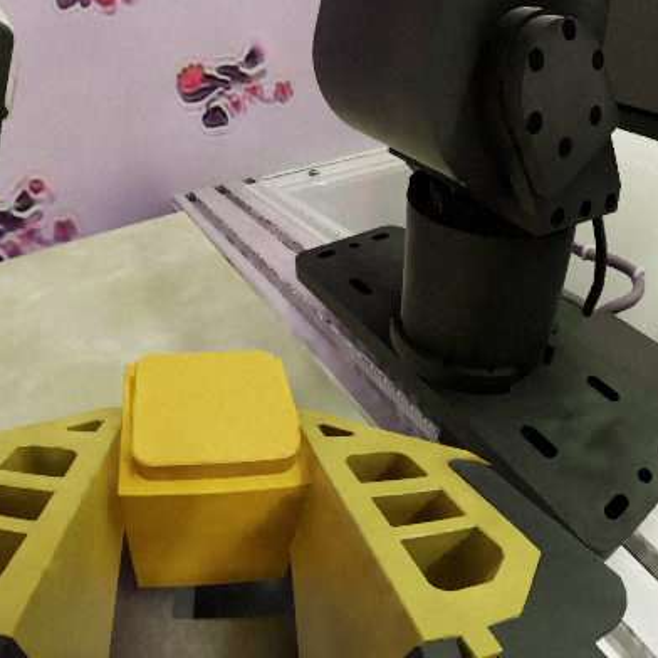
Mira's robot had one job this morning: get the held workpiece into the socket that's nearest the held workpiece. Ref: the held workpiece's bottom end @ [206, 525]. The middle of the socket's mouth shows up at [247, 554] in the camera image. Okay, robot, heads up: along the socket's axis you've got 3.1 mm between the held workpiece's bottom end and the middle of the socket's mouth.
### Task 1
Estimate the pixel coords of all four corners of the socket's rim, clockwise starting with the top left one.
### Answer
[181, 502], [310, 492], [325, 609], [172, 618]
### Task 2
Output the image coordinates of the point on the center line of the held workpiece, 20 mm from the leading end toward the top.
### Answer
[208, 478]
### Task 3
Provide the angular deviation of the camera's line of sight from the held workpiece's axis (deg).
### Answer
30
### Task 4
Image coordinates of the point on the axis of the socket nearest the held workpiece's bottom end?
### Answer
[245, 548]
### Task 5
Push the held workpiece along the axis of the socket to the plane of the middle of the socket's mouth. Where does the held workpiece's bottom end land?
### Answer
[208, 531]
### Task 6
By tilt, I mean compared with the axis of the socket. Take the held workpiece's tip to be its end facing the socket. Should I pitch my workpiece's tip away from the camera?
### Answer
No.
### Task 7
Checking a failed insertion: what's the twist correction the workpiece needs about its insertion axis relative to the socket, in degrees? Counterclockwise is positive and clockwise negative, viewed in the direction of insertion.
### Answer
-6°
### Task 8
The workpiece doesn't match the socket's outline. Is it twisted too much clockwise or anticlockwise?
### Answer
anticlockwise
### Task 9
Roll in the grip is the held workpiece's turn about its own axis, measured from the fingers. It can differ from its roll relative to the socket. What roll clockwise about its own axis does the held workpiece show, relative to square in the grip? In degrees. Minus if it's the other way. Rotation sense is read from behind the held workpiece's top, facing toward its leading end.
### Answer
-5
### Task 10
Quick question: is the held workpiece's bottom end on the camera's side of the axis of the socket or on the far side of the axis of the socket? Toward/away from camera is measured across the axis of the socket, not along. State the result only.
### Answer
Far side
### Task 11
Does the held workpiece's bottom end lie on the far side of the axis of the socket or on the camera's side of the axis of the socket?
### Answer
Far side
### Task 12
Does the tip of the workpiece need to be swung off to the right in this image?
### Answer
Yes.
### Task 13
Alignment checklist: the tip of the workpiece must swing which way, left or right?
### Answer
right
